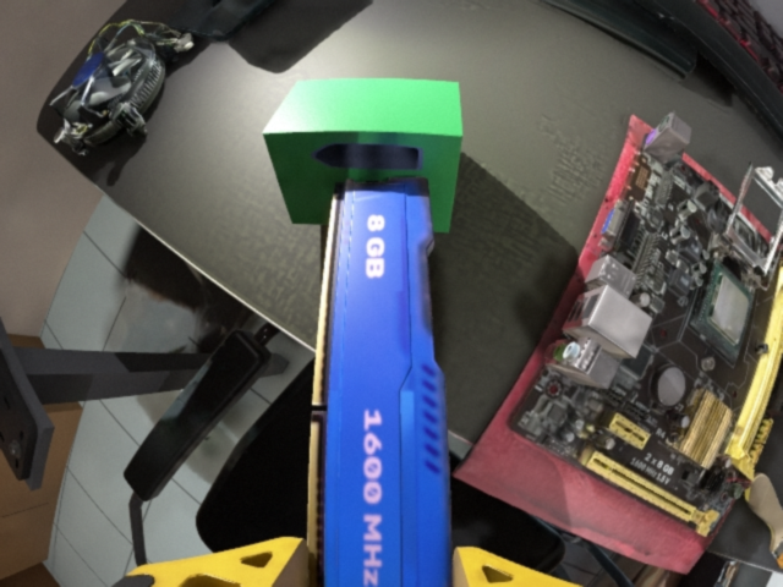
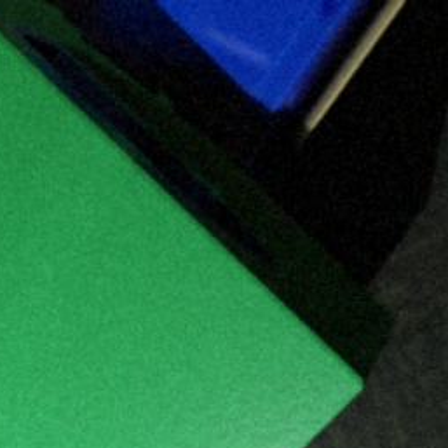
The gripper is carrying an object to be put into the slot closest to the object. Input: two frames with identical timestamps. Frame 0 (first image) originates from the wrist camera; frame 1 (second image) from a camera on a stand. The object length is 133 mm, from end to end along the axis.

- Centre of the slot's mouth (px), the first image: (365, 156)
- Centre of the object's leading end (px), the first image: (380, 181)
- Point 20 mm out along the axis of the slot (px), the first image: (355, 194)
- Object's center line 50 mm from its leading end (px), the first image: (378, 306)
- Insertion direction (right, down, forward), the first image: [0.11, -0.85, 0.52]
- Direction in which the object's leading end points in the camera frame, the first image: [-0.01, -0.87, 0.49]
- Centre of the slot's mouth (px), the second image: (158, 154)
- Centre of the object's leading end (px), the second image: (169, 107)
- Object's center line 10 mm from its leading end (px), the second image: (213, 42)
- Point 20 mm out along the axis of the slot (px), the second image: (267, 26)
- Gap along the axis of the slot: 4 mm
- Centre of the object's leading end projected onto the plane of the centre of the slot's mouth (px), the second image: (151, 129)
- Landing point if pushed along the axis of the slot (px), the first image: (381, 175)
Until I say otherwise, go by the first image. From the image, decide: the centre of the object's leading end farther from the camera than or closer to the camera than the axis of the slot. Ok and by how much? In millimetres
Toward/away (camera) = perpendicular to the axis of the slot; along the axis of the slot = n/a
Farther, 7 mm
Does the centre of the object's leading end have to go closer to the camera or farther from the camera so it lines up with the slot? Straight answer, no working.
Closer
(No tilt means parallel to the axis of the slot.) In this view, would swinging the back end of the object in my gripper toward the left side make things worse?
No
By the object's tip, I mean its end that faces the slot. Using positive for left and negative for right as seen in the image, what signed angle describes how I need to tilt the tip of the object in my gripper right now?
-6.8°
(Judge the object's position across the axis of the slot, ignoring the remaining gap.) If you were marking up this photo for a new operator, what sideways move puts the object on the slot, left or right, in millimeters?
Left, 7 mm
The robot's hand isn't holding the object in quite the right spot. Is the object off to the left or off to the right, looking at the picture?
It's off to the right.
